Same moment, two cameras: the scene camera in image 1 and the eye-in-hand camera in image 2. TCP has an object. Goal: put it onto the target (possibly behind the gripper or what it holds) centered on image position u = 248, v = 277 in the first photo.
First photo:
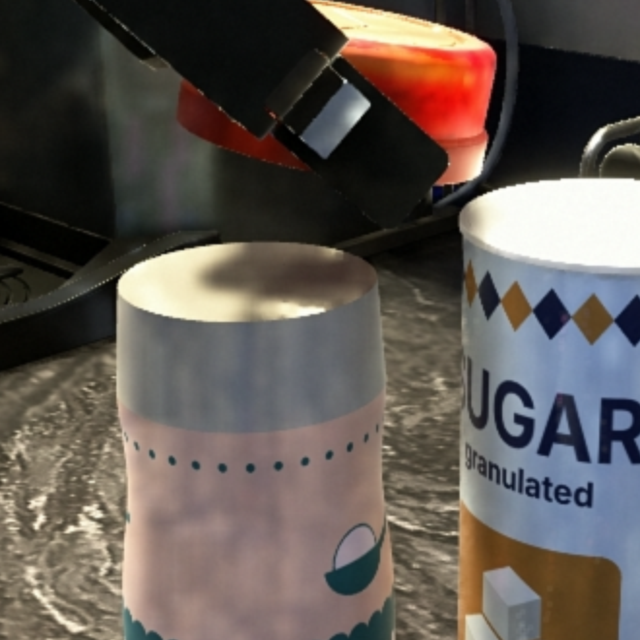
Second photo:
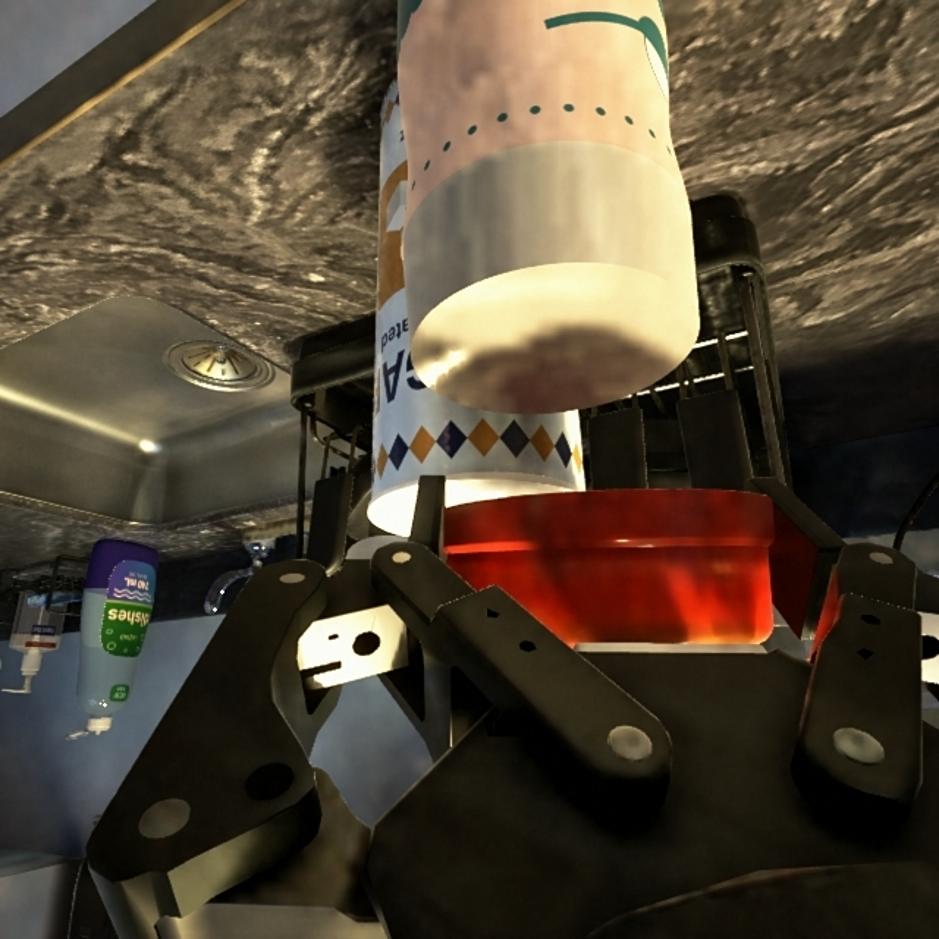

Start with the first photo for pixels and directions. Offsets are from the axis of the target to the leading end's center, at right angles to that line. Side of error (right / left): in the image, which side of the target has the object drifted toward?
Right
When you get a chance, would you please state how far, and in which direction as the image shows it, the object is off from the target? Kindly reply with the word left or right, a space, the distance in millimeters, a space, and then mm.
right 20.4 mm
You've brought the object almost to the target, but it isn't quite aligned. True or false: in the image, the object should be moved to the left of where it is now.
True
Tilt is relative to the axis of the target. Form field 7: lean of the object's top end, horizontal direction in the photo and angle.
Right, 10°
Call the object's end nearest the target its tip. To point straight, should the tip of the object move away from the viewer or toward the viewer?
away
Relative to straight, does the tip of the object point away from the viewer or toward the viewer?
toward
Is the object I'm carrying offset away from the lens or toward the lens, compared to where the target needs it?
It's offset away from the lens.
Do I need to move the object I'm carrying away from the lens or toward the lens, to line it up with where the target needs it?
I need to move it toward the lens.
